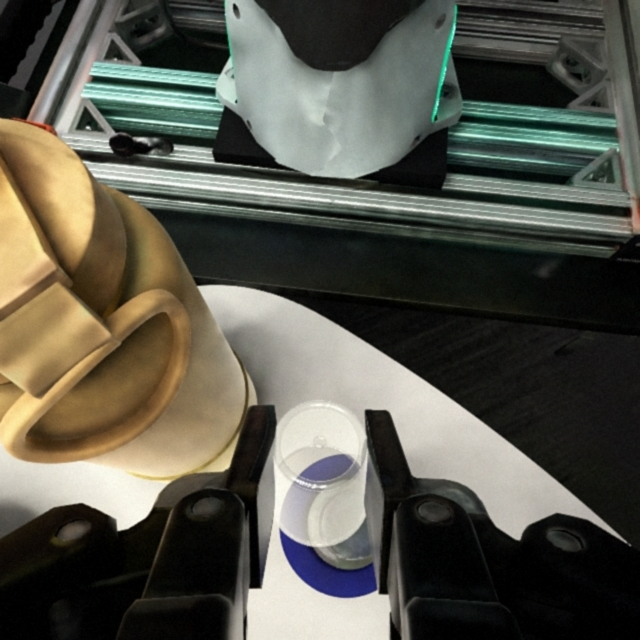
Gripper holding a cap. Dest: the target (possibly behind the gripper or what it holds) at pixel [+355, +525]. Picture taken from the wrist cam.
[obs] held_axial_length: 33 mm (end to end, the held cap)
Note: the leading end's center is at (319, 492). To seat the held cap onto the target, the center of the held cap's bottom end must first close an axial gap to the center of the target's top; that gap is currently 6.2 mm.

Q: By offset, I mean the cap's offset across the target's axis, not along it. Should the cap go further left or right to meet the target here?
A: right
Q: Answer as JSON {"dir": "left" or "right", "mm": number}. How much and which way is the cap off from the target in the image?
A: {"dir": "left", "mm": 10}
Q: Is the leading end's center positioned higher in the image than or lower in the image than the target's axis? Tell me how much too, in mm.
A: 8 mm higher
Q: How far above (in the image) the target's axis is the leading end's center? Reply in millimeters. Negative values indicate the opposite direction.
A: 8
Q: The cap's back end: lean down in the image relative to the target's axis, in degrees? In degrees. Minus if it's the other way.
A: -16
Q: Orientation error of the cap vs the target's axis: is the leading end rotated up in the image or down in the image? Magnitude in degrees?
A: 16 degrees down
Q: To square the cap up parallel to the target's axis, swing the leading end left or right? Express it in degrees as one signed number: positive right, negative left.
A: 0
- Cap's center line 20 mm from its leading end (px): (319, 464)
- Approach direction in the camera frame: [0.00, 0.38, 0.93]
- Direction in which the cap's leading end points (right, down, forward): [-0.01, 0.62, 0.79]
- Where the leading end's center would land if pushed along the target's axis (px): (319, 493)
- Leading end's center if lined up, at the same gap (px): (356, 525)
